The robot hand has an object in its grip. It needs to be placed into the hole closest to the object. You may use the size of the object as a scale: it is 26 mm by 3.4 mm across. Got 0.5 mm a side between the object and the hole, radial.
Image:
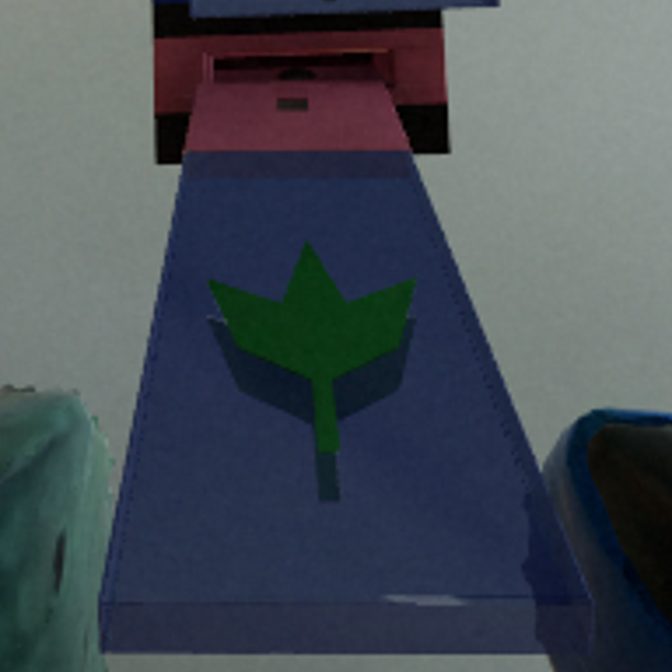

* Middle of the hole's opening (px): x=301, y=69
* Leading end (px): x=290, y=93
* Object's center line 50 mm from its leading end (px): x=313, y=318
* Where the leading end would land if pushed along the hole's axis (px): x=287, y=80
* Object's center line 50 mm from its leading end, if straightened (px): x=321, y=216
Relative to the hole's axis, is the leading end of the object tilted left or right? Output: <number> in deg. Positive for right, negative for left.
1
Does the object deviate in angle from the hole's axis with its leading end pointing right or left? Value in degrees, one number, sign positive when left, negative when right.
-1
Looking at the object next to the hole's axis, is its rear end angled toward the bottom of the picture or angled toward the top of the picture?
Down
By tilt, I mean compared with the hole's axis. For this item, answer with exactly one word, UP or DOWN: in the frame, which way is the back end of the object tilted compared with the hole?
DOWN
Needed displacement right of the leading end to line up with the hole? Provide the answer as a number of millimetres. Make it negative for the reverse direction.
2.1
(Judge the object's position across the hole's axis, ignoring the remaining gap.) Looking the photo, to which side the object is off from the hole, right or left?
Left
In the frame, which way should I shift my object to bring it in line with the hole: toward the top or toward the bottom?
top
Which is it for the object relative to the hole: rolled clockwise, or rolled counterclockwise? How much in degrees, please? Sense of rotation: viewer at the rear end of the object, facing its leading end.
Clockwise, 1°
